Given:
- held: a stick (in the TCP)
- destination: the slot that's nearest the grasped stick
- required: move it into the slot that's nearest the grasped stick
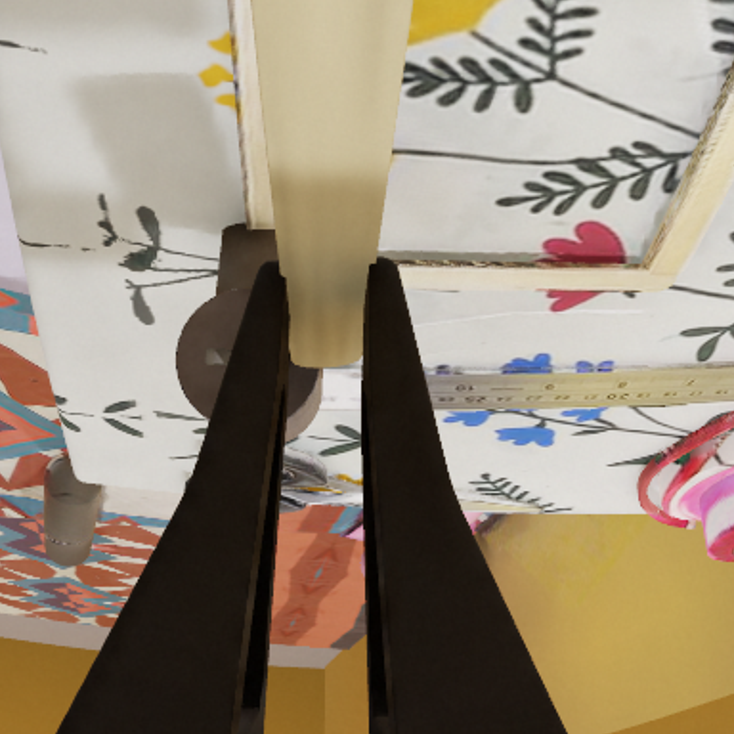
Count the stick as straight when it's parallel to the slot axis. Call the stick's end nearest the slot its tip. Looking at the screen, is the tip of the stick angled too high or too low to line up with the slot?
Too low

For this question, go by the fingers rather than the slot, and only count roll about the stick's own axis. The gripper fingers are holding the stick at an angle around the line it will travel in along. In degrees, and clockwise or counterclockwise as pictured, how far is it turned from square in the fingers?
6 degrees, counterclockwise

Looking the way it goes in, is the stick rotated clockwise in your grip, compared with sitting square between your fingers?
No

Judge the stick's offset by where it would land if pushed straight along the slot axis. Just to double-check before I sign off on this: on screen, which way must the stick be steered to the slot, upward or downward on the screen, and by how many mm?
Upward, 2.4 mm

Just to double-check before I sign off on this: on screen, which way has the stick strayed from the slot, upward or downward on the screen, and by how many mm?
Downward, 2.4 mm

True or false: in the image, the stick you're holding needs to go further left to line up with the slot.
True

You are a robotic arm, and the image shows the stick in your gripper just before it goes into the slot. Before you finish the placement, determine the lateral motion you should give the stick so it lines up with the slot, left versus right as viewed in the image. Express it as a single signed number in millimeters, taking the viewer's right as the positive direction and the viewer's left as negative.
-14.8 mm

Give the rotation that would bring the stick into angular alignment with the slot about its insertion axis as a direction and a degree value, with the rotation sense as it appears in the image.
clockwise 7 deg
